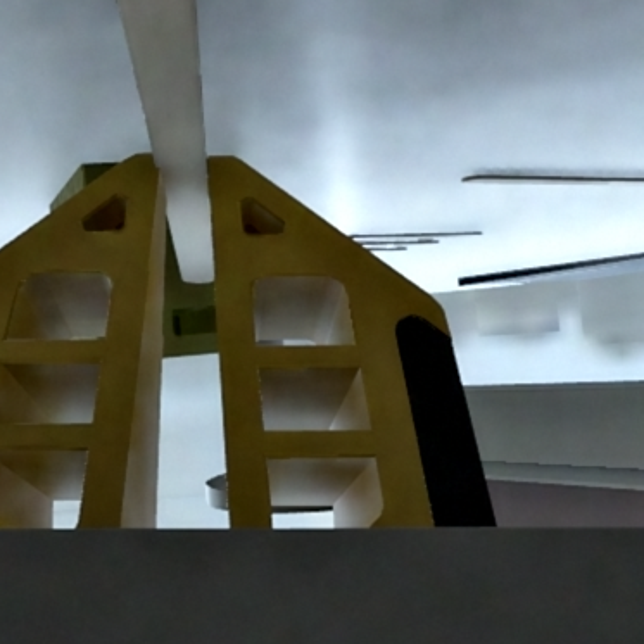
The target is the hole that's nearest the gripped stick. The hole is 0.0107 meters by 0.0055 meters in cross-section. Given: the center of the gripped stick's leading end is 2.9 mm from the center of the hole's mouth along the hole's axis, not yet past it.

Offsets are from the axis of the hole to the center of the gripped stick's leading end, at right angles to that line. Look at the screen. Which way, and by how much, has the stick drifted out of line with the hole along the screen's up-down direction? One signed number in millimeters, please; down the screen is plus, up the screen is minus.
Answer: -8.1 mm

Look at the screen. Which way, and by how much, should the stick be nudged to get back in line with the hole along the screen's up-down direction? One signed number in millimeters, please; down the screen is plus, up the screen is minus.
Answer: +8.1 mm

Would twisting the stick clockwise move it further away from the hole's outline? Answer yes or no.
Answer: Yes

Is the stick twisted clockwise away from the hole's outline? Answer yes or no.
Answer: Yes

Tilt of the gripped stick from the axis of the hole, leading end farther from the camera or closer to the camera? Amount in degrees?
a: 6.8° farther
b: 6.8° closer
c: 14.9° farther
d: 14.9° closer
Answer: c

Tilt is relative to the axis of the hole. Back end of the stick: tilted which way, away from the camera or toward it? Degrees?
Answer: Toward the camera, 14.9°

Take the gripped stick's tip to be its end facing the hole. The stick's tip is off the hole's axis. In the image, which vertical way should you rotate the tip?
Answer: Up

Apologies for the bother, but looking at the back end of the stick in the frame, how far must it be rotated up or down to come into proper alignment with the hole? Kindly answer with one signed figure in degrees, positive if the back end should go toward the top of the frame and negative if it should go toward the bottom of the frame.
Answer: -9.4°
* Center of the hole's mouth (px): (197, 320)
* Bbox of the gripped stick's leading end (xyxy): [185, 276, 212, 282]
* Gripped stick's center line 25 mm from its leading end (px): (194, 254)
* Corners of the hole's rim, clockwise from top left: (171, 309), (221, 305), (223, 331), (173, 336)
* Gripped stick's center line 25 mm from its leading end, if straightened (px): (234, 267)
